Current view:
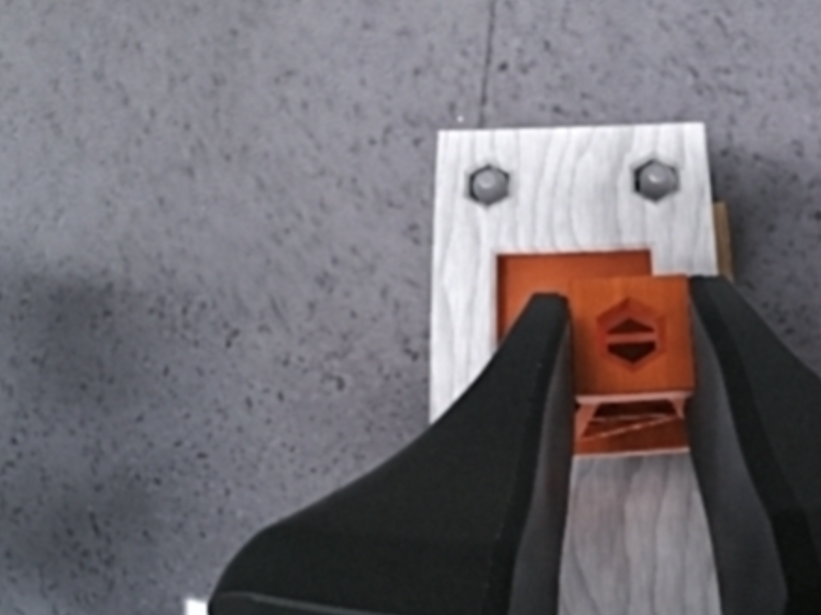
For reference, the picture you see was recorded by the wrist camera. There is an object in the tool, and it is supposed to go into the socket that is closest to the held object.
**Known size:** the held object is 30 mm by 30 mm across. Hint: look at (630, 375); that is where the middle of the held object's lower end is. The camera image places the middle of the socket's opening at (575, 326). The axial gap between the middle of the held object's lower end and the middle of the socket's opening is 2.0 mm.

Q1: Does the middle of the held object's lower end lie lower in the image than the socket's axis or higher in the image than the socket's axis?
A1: Lower

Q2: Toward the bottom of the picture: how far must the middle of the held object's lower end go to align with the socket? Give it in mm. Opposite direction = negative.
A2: -10

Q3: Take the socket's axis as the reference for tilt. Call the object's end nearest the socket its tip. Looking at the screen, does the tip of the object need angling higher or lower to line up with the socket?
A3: Higher

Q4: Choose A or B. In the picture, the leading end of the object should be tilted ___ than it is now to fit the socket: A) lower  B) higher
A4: B
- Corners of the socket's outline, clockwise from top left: (492, 249), (654, 244), (664, 405), (492, 409)
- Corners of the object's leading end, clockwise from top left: (546, 302), (703, 294), (717, 448), (552, 458)
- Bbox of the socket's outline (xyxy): [492, 244, 664, 409]
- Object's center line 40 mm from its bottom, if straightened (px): (633, 344)
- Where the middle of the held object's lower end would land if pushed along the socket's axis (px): (630, 377)
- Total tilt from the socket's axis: 2 deg
